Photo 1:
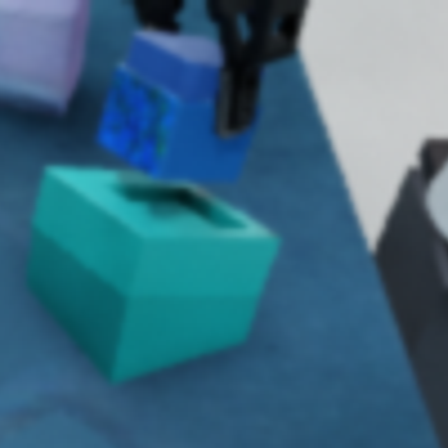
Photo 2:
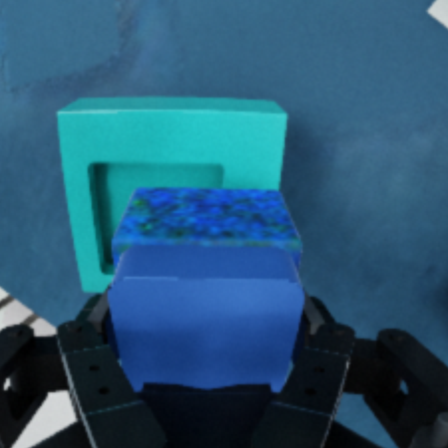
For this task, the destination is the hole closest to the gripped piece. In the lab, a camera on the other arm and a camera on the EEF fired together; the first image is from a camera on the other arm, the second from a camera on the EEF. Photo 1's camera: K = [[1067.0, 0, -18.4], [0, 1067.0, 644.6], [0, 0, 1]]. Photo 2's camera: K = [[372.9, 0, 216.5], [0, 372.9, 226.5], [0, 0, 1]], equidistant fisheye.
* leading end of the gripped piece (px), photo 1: (166, 161)
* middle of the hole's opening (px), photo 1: (176, 206)
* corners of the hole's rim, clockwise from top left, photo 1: (102, 184), (184, 186), (251, 228), (166, 227)
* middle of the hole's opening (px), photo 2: (156, 224)
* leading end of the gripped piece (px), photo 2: (206, 252)
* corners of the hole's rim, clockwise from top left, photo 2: (86, 162), (225, 163), (218, 277), (101, 274)
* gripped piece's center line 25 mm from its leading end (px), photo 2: (205, 285)
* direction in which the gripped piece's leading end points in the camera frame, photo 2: [-0.02, -0.48, 0.88]
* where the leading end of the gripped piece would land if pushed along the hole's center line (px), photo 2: (205, 233)
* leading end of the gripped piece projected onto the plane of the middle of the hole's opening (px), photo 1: (157, 190)

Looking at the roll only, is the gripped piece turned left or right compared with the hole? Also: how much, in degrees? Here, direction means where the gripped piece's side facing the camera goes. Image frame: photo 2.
1° left

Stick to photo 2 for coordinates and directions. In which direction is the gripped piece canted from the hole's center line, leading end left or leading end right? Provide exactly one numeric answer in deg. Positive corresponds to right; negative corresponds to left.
1

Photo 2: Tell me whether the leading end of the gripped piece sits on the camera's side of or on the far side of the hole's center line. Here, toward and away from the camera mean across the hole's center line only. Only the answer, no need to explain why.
far side

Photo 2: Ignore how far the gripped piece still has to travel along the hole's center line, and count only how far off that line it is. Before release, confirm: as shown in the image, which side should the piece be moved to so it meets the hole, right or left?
Left

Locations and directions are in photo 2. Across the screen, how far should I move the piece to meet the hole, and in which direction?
25.1 mm to the left

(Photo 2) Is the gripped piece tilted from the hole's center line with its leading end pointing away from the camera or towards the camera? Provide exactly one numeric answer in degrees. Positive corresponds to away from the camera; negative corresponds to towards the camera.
1

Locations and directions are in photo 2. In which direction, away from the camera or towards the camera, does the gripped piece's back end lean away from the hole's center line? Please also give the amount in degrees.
1° towards
